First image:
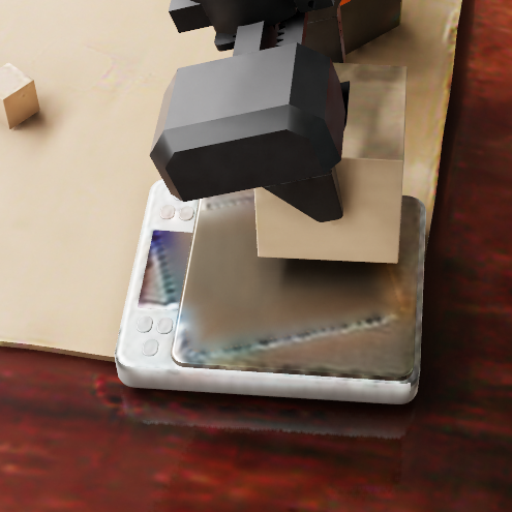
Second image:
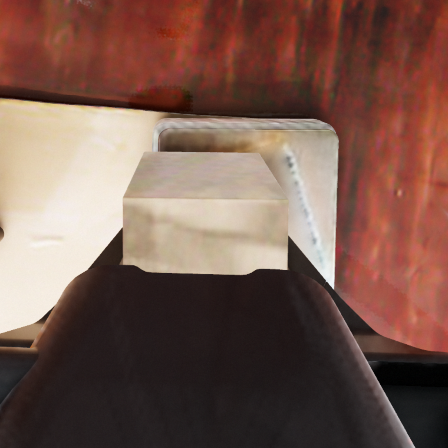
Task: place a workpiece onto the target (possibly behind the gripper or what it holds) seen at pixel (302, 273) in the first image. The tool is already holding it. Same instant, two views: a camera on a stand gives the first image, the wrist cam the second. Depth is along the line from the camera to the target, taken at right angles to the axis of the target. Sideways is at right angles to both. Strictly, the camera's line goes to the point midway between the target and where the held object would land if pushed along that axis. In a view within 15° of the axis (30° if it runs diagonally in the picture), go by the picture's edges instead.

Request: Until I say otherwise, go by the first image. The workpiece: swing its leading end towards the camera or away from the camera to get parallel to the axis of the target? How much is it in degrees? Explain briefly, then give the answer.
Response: Leading end at (332, 211)
10 mm back along its center line: (332, 195)
If it were straight, that would be at (332, 196)
The difference has a component of 1.3 px away from the camera
At about 1.73 px/mm, that's 1.3 / 1.73 = 0.8 mm
Its back end leans asin(0.8 / 10) = 5° that way, so its leading end points towards the camera
=> away, 5 deg

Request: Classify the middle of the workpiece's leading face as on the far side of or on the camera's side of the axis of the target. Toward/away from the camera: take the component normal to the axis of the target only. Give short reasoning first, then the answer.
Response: The first image: leading end at (332, 211), target at (302, 273)
The second image: leading end at (200, 208), target at (248, 219)
Let g be the gap along the axis, d the offset away from the first image's camera, and s the offset to the right in the first image
s ≈ 12.5 mm
In the first image it looks 27.2 mm out along the axis: 0.62 g + 0.79 d - 0.01 s = 27.2
In the second image it looks -15.2 mm out along the axis: 0.45 g - 0.37 d - 0.82 s = -15.2
Solving: g = 10.6 mm, d = 26.3 mm
=> far side

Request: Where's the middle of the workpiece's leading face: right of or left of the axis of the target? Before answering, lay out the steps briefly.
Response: Leading end at (332, 211), target at (302, 273)
Gap along the axis ≈ 10.5 mm
Pushed straight on, it lands at (331, 226)
Its miss has a component of 28.5 px right
Scale that way ≈ 2.29 px/mm
Offset = 28.5 / 2.29 = 12.4 mm
=> right

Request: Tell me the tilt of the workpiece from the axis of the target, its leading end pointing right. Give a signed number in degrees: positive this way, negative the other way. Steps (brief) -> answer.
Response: Leading end at (332, 211)
10 mm back along its center line: (332, 195)
If it were straight, that would be at (332, 196)
The difference has a component of 0.4 px left
At about 2.31 px/mm, that's 0.4 / 2.31 = 0.2 mm
Its back end leans asin(0.2 / 10) = 1° that way, so its leading end points right
=> 1
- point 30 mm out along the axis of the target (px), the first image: (302, 228)
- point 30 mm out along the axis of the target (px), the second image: (262, 247)
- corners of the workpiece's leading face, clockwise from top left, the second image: (143, 151), (259, 152), (257, 264), (144, 262)
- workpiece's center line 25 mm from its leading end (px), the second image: (202, 231)
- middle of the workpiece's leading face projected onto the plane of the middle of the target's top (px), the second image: (199, 200)
